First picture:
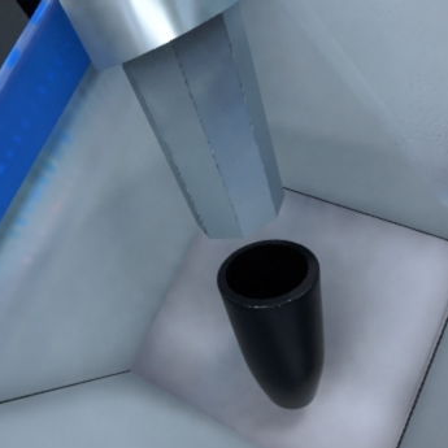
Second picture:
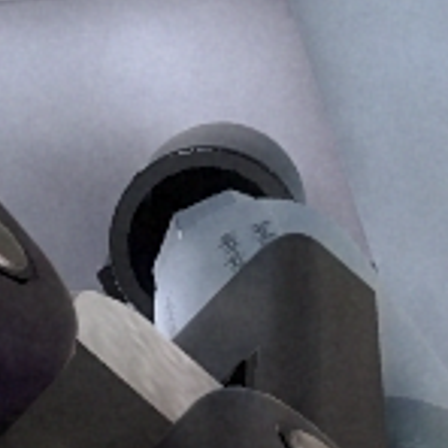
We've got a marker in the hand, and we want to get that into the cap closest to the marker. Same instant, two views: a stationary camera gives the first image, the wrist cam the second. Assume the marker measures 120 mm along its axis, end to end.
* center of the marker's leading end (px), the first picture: (239, 209)
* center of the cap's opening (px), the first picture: (265, 269)
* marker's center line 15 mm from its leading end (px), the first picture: (211, 133)
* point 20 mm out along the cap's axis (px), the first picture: (248, 188)
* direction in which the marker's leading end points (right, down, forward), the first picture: [0.38, 0.69, 0.62]
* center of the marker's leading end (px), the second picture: (231, 266)
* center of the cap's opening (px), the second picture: (206, 244)
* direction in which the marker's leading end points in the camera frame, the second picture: [-0.13, -0.07, 0.99]
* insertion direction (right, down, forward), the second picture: [-0.01, -0.06, 1.00]
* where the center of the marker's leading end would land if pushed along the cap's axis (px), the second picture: (239, 240)
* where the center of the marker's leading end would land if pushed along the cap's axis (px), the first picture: (256, 280)
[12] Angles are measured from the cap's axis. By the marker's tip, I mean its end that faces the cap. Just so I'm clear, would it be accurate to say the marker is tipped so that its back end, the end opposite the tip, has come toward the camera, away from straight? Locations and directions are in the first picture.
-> Yes
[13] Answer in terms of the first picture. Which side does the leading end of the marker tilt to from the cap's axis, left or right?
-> right
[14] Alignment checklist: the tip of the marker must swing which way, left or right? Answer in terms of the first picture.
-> left
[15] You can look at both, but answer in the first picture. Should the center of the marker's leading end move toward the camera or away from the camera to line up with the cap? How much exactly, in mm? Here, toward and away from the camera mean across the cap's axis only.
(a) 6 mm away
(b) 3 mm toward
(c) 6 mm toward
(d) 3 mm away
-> d
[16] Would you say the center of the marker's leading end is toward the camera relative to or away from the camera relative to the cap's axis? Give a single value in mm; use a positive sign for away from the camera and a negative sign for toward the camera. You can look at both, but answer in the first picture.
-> -3
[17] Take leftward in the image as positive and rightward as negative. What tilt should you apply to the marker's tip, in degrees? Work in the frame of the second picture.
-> -7°
